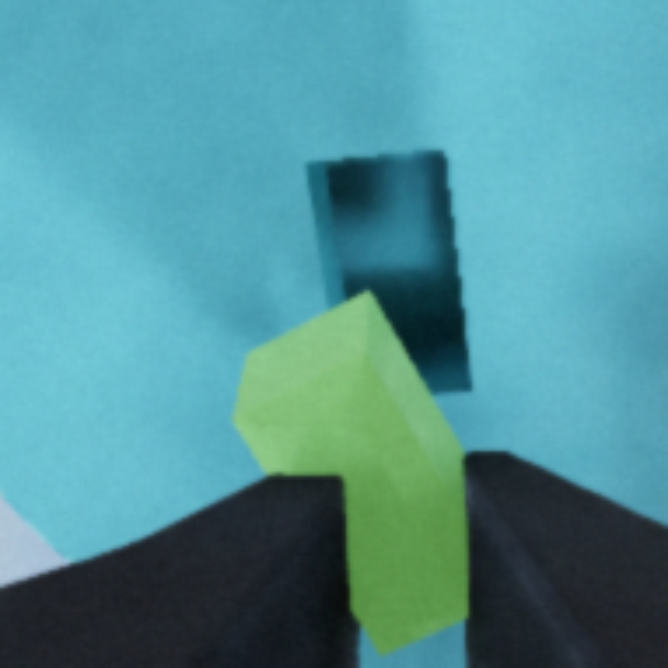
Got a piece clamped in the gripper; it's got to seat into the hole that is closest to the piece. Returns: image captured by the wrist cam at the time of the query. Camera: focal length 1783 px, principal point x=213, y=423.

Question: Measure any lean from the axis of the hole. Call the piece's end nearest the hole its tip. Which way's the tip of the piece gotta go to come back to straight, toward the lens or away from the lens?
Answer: Toward

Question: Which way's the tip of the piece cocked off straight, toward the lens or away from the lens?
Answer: Away

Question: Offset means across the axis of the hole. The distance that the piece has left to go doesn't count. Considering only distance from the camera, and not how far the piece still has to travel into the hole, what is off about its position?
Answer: It is too far from the camera

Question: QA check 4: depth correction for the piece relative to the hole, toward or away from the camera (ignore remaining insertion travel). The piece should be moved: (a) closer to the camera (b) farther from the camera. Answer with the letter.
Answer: a

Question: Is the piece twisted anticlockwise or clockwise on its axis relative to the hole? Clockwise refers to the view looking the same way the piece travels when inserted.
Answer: anticlockwise

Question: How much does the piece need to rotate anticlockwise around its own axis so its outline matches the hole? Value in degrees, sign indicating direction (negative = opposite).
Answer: -22
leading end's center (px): x=376, y=436
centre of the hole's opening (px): x=391, y=280
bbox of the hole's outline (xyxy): [305, 148, 473, 400]
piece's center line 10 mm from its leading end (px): x=373, y=513
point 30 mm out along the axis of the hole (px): x=337, y=543
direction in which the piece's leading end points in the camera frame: [0.10, -0.40, 0.91]
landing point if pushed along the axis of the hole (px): x=396, y=332
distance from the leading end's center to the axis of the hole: 4 mm
